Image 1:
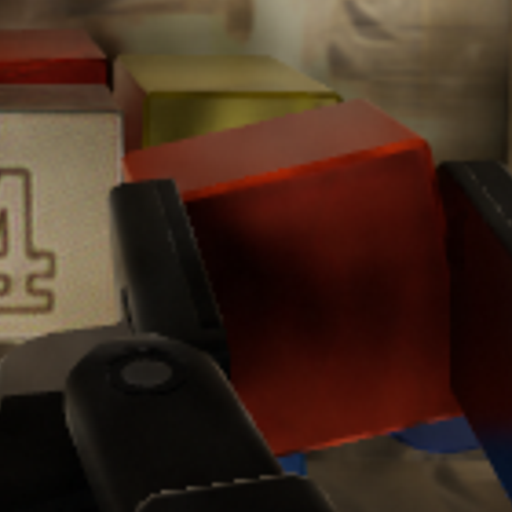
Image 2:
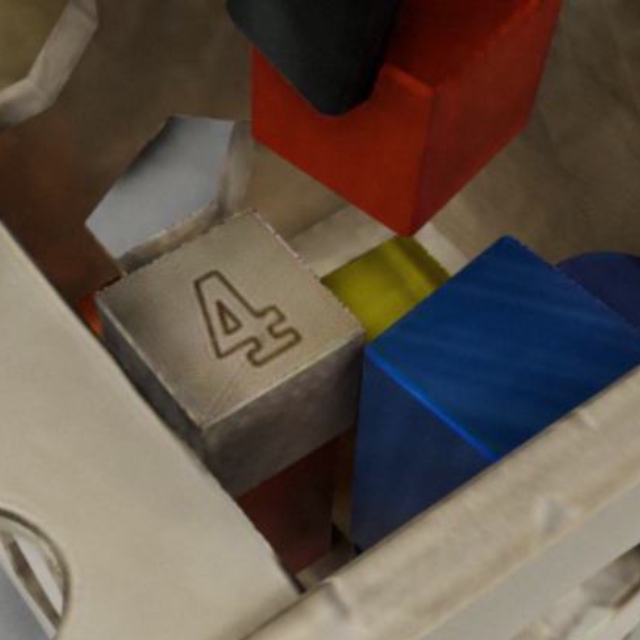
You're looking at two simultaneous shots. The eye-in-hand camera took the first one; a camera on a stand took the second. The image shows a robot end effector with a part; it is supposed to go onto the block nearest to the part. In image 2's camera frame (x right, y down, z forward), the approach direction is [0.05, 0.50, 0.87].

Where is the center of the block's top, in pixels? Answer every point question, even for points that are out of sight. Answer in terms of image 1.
(241, 191)
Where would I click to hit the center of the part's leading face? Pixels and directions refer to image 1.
(268, 244)
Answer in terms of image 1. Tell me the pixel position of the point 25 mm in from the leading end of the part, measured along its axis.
(309, 305)
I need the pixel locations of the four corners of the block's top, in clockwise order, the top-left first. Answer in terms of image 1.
(143, 89), (346, 92), (339, 291), (138, 289)
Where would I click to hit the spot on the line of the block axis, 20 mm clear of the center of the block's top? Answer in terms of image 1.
(264, 218)
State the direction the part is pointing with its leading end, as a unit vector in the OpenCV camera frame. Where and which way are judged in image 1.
[-0.01, -0.16, 0.99]
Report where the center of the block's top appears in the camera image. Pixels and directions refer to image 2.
(392, 313)
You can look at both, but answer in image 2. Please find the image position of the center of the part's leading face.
(389, 130)
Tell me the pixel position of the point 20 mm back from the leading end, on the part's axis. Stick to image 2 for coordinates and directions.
(405, 20)
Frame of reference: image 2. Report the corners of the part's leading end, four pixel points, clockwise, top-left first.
(247, 138), (374, 28), (532, 122), (407, 245)
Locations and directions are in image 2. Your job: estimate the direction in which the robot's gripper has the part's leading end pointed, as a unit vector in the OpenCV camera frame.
[0.03, 0.47, 0.88]
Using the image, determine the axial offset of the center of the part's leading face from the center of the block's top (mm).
44.5 mm
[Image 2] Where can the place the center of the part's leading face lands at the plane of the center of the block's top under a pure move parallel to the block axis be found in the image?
(370, 316)
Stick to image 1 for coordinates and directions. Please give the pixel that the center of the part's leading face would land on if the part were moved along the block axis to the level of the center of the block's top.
(216, 180)
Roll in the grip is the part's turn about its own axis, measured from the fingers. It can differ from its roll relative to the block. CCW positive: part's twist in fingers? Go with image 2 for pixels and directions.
+10°
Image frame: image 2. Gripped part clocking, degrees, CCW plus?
+10°
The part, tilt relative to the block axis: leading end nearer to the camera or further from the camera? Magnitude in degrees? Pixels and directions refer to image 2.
further, 2°
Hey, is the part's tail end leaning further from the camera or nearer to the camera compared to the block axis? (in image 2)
nearer
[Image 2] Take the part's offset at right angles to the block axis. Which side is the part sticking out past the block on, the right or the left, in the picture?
left
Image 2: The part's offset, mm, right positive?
-3.6 mm
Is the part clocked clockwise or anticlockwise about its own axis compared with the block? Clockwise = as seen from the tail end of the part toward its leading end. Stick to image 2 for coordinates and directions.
anticlockwise
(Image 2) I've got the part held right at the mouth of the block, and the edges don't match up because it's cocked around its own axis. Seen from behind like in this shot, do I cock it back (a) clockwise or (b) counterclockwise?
a
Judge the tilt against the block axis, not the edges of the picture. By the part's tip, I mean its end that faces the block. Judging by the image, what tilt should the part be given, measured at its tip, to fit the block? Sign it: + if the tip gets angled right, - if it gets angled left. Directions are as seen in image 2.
2°
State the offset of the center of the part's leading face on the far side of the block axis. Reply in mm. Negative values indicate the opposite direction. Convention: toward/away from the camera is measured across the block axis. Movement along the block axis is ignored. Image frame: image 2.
-1.3
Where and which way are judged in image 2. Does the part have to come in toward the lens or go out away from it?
out
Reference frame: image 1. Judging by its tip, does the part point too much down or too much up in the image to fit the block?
up
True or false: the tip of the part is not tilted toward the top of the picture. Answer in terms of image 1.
False
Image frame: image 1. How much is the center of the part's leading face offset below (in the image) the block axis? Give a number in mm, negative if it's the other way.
-1.6
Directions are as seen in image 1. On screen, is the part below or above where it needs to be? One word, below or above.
above
